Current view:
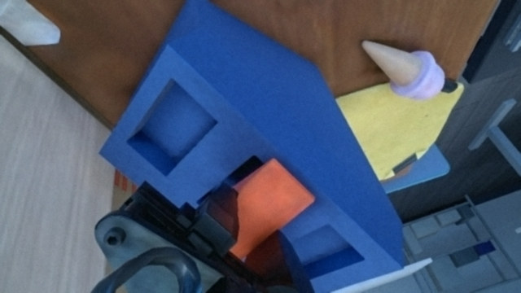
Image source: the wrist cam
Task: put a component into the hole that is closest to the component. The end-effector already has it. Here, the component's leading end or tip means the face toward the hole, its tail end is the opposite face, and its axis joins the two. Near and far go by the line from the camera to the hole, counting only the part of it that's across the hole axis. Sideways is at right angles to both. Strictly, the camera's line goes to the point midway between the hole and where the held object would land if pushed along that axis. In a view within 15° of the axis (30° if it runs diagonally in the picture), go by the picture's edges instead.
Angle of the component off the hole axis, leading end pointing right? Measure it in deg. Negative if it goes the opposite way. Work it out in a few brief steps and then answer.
Leading end at (259, 199)
20 mm back along its center line: (244, 228)
If it were straight, that would be at (246, 226)
The difference has a component of 0.4 px left
At about 2.08 px/mm, that's 0.4 / 2.08 = 0.2 mm
Its tail end leans asin(0.2 / 20) = 1° that way, so its leading end points right
Answer: 1
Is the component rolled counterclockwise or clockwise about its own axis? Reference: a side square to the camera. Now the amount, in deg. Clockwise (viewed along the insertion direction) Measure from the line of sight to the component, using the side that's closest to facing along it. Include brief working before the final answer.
Across its leading end, its midline runs from (239, 181) to (279, 216)
Square to the camera, that would run from (235, 186) to (284, 211)
So it's rolled about 21° clockwise
Answer: clockwise, 21°
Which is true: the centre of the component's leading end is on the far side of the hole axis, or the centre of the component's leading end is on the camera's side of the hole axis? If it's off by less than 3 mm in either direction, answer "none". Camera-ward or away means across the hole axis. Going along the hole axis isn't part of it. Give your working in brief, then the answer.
Leading end at (259, 199), hole at (242, 198)
Gap along the axis ≈ 4.1 mm
Pushed straight in, it lands at (262, 194)
Its miss has a component of 13.5 px towards the camera
Scale that way ≈ 1.25 px/mm
Offset = 13.5 / 1.25 = 10.8 mm
Answer: camera's side
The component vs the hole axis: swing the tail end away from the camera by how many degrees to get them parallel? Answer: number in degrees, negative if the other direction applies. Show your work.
If it were straight, the component would be seen about 47° from end-on
It's seen about 51° from end-on
Its tail end leans 51 - 47 = 4° away from the camera, so its leading end points towards the camera
Answer: -4
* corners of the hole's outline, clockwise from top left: (195, 202), (254, 154), (297, 194), (232, 233)
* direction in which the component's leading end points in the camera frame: [0.35, -0.58, 0.73]
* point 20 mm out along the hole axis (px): (227, 224)
